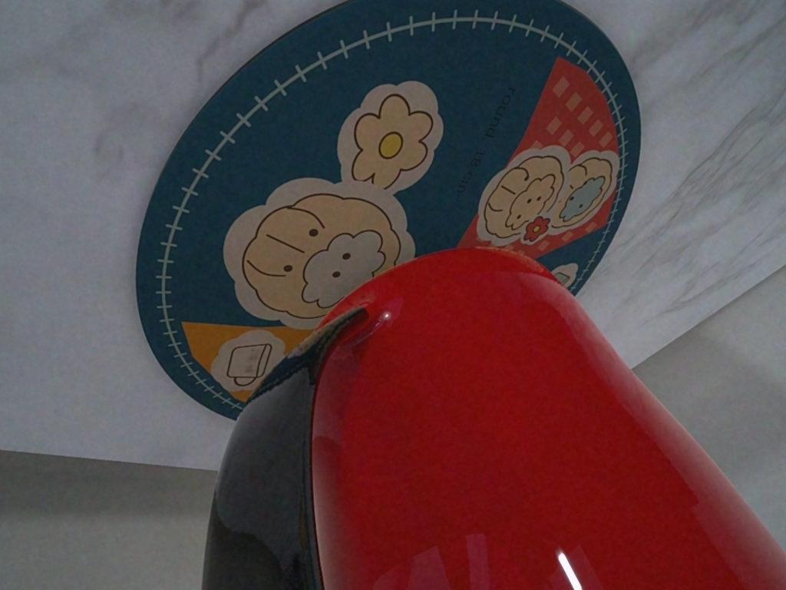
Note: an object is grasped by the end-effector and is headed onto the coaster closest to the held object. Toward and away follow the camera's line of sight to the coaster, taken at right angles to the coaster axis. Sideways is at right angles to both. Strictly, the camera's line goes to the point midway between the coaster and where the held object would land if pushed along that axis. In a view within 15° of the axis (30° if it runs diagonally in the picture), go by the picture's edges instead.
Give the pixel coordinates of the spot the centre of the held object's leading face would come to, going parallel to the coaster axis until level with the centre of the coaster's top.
[397, 288]

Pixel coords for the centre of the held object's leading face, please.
[427, 340]

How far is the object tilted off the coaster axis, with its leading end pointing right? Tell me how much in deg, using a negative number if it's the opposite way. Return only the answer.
5

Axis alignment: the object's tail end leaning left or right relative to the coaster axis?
left

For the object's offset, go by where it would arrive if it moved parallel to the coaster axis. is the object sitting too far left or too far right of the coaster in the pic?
too far left

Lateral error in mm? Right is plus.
-8.5 mm

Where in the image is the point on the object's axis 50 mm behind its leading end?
[501, 504]

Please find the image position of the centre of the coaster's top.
[425, 289]

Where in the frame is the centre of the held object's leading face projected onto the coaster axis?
[457, 339]

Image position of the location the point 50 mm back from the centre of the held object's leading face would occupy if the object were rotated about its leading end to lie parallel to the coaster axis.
[517, 495]

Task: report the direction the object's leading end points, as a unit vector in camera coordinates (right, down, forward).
[-0.30, -0.72, 0.63]

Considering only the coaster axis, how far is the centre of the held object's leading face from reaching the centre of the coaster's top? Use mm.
25.6 mm

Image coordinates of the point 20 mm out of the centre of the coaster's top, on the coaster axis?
[449, 327]

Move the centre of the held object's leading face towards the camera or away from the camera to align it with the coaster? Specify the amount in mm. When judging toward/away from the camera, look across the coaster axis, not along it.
away, 8.9 mm

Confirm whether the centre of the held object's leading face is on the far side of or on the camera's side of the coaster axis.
camera's side
